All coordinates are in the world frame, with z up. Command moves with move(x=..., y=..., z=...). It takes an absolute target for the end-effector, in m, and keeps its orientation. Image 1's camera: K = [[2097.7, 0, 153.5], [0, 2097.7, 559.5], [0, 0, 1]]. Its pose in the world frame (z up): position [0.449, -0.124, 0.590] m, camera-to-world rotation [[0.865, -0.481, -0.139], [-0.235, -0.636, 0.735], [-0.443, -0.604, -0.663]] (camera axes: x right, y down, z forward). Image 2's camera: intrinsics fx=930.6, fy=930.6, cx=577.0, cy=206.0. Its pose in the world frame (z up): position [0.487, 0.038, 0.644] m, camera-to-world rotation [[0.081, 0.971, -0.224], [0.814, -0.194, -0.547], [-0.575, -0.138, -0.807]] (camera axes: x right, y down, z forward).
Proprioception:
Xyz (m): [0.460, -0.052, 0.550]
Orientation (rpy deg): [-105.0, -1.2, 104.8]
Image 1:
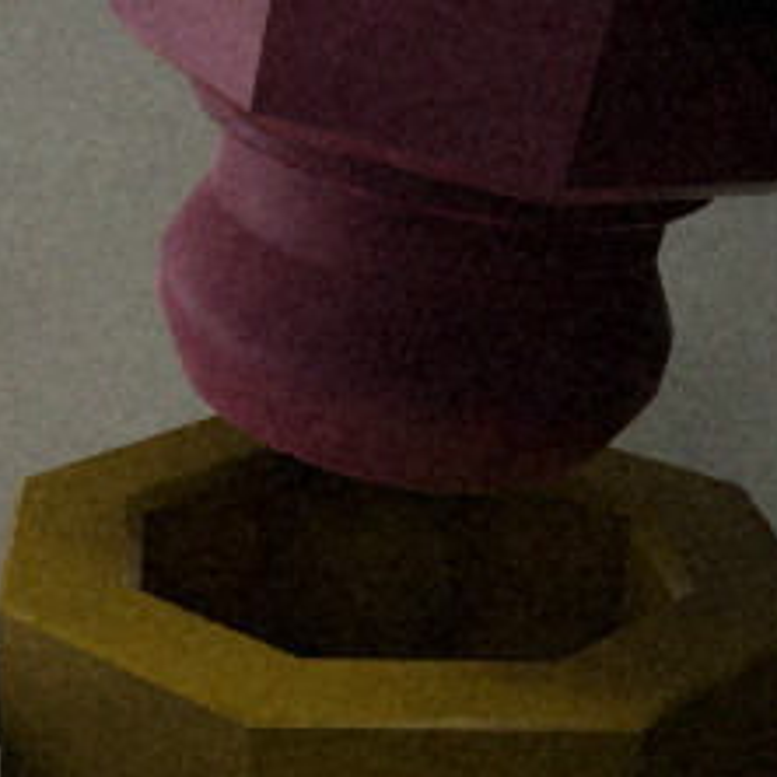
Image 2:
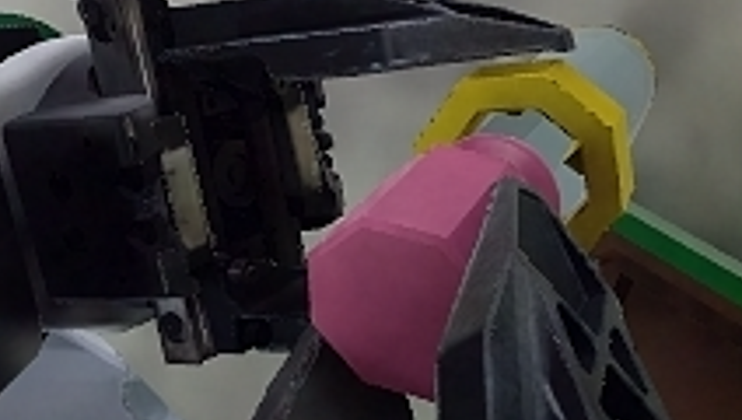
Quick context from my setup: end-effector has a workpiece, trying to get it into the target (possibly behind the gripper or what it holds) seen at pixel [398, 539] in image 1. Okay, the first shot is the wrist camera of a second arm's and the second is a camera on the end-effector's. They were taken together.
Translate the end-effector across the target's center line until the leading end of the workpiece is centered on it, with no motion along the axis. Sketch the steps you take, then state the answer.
Now at [0.460, -0.052, 0.550]
Move by [0.001, 0.000, 0.000]
x: 0.460 + 0.001 = 0.461
y: -0.052 + 0.000 = -0.052
z: 0.550 + 0.000 = 0.550
Final answer: move(x=0.461, y=-0.052, z=0.550)
